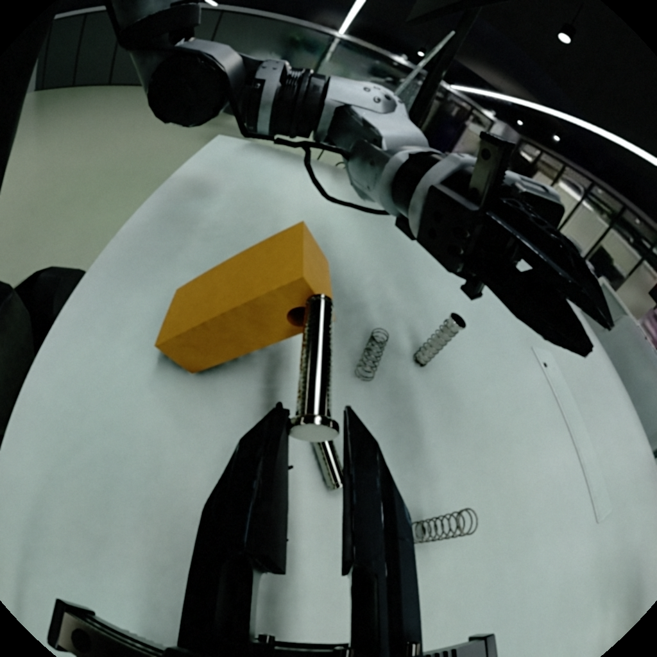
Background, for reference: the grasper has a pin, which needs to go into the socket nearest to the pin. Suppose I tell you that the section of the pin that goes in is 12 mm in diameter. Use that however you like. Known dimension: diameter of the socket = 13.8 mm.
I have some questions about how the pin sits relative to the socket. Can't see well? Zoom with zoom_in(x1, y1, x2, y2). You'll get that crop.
zoom_in(250, 240, 410, 400)
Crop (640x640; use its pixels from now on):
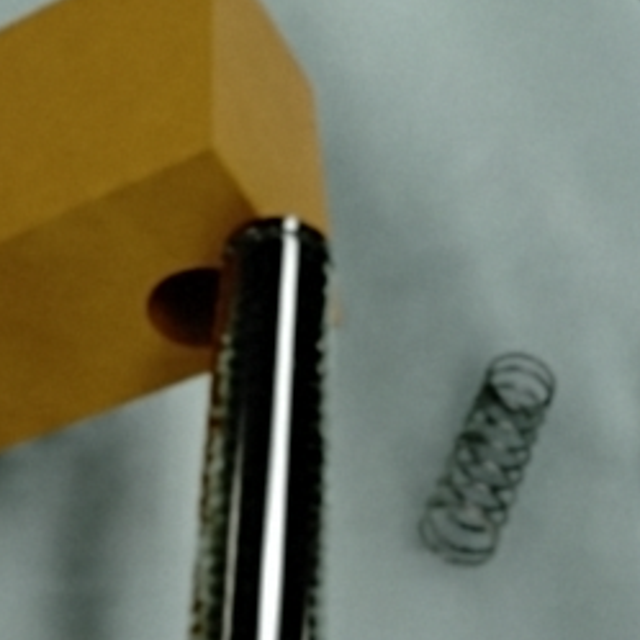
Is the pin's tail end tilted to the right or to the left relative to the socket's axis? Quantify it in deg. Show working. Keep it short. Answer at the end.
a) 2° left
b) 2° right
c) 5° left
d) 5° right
Leading end at (278, 253)
30 mm back along its center line: (265, 484)
If it were straight, that would be at (293, 482)
The difference has a component of 27.9 px to the left
At about 11.0 px/mm, that's 27.9 / 11.0 = 2.5 mm
Its tail end leans asin(2.5 / 30) = 5° that way, so its leading end points to the right
Answer: c
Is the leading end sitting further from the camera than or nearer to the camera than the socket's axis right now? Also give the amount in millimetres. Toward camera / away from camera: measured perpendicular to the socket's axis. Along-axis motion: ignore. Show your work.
Leading end at (278, 253), socket at (203, 309)
Gap along the axis ≈ 5.9 mm
Pushed straight in, it lands at (276, 216)
Its miss has a component of 90.8 px nearer to the camera
Scale that way ≈ 6.2 px/mm
Offset = 90.8 / 6.2 = 14.6 mm
Answer: 14.6 mm nearer
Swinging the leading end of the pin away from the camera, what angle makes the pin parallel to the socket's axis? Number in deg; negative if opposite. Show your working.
Leading end at (278, 253)
30 mm back along its center line: (265, 484)
If it were straight, that would be at (293, 482)
The difference has a component of 2.4 px further from the camera
At about 6.3 px/mm, that's 2.4 / 6.3 = 0.4 mm
Its tail end leans asin(0.4 / 30) = 1° that way, so its leading end points nearer to the camera
Answer: 1
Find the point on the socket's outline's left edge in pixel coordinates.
(145, 311)
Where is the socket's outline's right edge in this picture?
(261, 307)
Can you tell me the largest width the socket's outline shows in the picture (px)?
115
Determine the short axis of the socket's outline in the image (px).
79
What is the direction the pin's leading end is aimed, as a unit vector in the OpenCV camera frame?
[0.02, -0.76, 0.65]
